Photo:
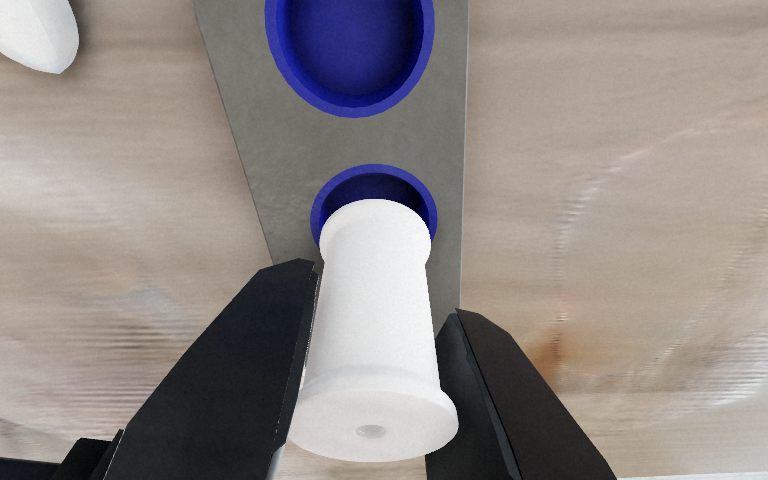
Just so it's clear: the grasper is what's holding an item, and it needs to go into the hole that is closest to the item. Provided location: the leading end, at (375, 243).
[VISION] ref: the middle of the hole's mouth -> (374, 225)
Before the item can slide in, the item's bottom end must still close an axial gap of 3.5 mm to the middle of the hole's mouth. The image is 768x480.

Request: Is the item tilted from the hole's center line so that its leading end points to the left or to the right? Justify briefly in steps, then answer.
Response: Leading end at (375, 243)
30 mm back along its center line: (373, 336)
If it were straight, that would be at (379, 321)
The difference has a component of 7.9 px to the left
At about 4.81 px/mm, that's 7.9 / 4.81 = 1.6 mm
Its rear end leans asin(1.6 / 30) = 3° that way, so its leading end points to the right
So: Right
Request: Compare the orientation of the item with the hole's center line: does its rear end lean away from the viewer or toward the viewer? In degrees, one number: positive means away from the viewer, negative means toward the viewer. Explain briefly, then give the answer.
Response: If it were straight, the item would be seen about 32° from end-on
It's seen about 41° from end-on
Its rear end leans 41 - 32 = 9° away from the viewer, so its leading end points toward the viewer
So: 9
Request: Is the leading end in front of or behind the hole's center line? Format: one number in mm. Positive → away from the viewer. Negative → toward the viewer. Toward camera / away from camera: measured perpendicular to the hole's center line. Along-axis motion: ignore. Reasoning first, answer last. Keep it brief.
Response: Leading end at (375, 243), hole at (374, 225)
Gap along the axis ≈ 3.5 mm
Pushed straight in, it lands at (374, 237)
Its miss has a component of 12.2 px away from the viewer
Scale that way ≈ 3.07 px/mm
Offset = 12.2 / 3.07 = 4.0 mm
So: 4.0
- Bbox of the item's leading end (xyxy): [320, 198, 429, 280]
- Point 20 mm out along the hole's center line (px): (376, 267)
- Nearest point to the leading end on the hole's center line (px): (374, 231)
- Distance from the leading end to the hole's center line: 4.0 mm
